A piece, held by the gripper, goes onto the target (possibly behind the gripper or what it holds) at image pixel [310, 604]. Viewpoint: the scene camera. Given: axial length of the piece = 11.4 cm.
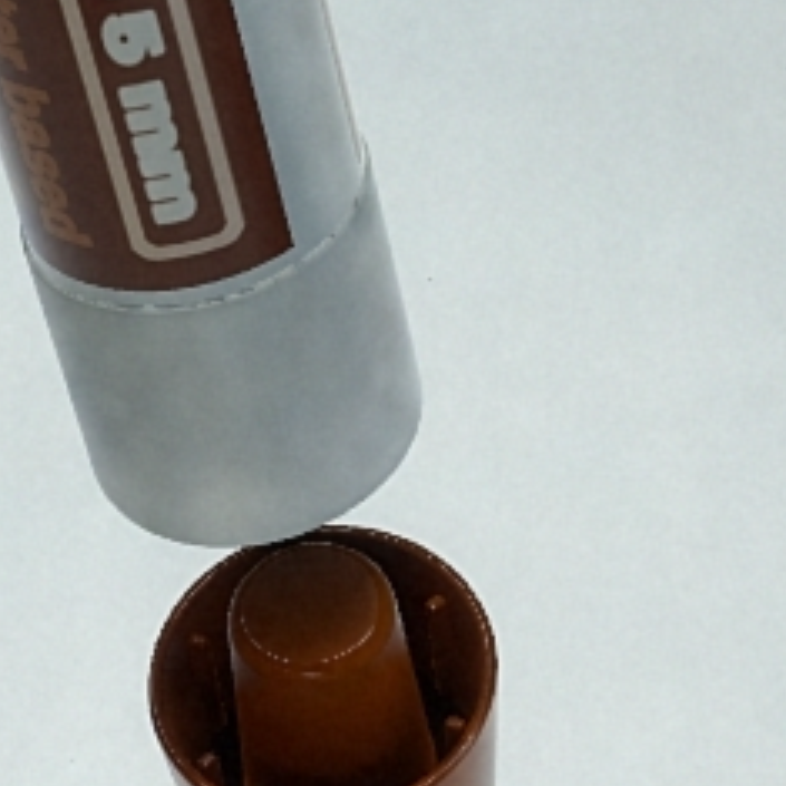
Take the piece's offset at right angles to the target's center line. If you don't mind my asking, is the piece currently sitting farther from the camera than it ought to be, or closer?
farther
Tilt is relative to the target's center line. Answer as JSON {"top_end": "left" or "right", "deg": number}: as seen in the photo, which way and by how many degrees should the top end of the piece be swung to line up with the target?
{"top_end": "right", "deg": 3}
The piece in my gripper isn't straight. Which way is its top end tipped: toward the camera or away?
Away from the camera.
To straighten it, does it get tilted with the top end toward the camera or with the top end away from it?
Top toward
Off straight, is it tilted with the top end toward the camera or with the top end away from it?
Top away
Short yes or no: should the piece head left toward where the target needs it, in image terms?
No
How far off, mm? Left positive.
1 mm
